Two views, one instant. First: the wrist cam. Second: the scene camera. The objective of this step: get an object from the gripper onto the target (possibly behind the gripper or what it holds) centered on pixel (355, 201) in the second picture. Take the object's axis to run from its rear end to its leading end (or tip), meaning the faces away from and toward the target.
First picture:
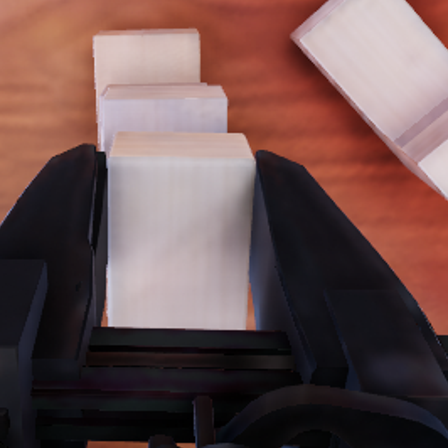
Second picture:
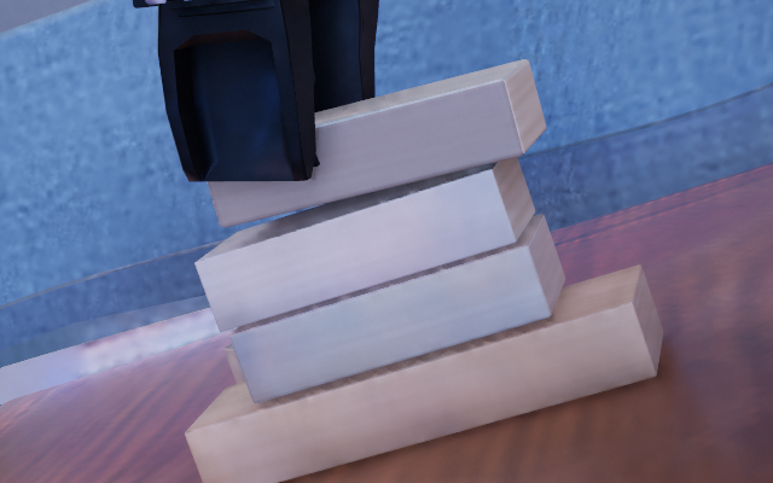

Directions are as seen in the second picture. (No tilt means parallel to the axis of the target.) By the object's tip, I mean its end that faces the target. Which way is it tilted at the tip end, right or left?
left
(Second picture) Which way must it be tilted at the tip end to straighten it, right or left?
right
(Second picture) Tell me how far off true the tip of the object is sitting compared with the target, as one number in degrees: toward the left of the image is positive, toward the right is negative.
4°
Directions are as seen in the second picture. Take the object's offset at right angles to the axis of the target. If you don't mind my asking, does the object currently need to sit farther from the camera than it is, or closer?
closer
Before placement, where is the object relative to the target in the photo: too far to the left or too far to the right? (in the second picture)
It's too far to the right.
